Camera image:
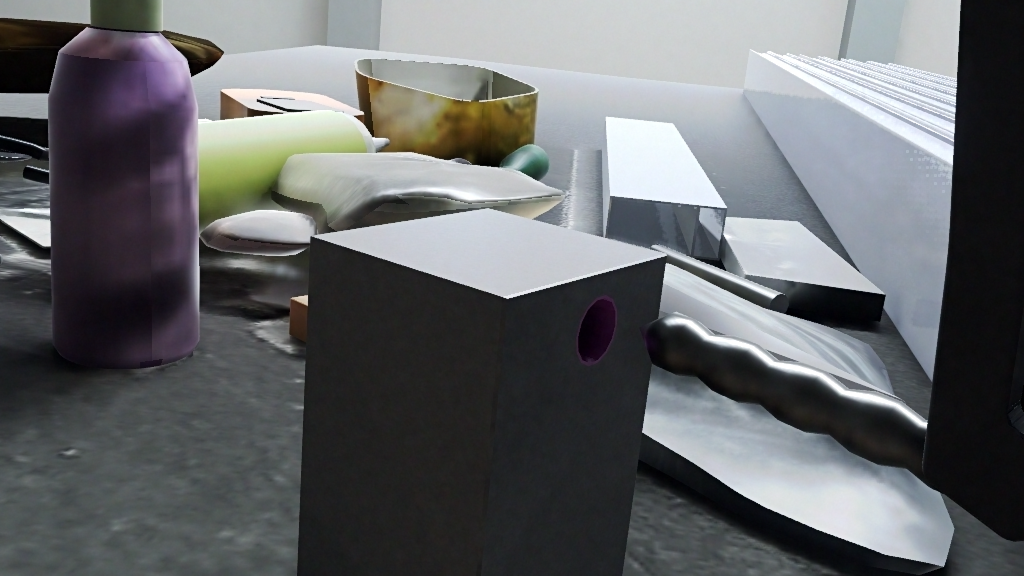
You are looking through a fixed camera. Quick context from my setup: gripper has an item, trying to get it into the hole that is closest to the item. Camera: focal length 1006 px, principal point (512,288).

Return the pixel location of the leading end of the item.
(639,327)
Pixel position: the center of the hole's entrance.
(597,330)
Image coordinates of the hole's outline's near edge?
(580,325)
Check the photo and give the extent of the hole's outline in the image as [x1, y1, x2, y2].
[578, 298, 615, 363]
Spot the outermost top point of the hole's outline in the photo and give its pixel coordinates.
(607,298)
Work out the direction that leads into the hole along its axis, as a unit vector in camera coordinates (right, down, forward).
[-0.78, -0.24, 0.58]
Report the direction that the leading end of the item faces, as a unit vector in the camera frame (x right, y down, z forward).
[-0.72, -0.31, 0.62]
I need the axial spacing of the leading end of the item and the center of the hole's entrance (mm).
7 mm
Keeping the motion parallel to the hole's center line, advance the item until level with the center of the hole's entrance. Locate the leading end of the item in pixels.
(605,317)
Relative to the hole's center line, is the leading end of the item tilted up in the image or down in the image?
Up
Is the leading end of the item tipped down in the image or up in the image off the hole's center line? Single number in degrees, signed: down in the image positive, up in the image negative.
-5
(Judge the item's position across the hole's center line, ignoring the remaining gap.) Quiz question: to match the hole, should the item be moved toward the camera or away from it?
Toward it
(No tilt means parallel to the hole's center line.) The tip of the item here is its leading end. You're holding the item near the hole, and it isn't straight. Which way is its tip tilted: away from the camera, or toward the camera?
away
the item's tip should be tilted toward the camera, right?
yes
